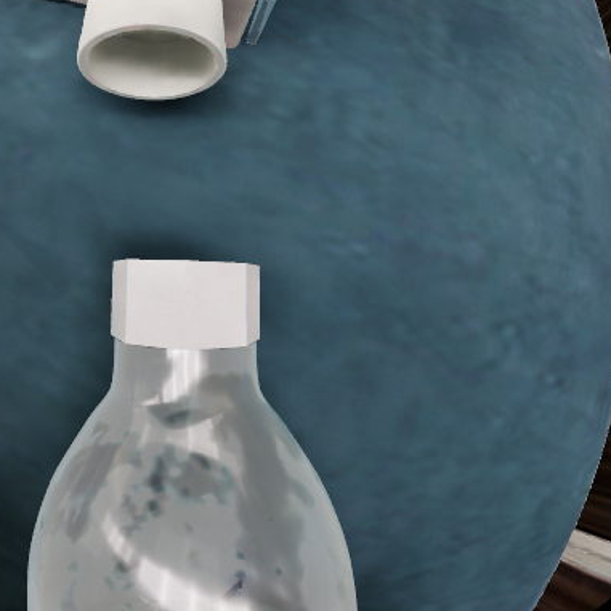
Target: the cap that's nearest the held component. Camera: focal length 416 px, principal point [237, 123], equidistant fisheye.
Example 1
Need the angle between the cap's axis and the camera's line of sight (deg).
60
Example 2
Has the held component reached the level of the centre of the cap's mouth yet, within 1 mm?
no
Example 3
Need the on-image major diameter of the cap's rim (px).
131
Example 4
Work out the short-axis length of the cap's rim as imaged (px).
67
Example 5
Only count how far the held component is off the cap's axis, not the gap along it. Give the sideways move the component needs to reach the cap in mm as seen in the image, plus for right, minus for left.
-6.8 mm
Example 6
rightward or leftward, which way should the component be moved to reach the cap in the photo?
leftward
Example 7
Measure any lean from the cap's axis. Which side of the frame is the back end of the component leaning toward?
Left
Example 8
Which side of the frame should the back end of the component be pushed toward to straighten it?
Right
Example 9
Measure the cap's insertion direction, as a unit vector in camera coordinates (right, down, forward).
[-0.06, -0.92, 0.38]
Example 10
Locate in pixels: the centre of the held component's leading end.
[186, 264]
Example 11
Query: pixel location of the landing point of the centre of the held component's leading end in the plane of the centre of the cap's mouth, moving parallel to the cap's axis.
[183, 67]
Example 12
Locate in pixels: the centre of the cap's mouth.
[151, 67]
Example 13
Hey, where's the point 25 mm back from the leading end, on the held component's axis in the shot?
[185, 397]
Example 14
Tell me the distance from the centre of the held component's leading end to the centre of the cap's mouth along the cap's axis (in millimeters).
40.5
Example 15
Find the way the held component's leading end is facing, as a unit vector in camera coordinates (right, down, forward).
[0.00, -0.93, 0.38]
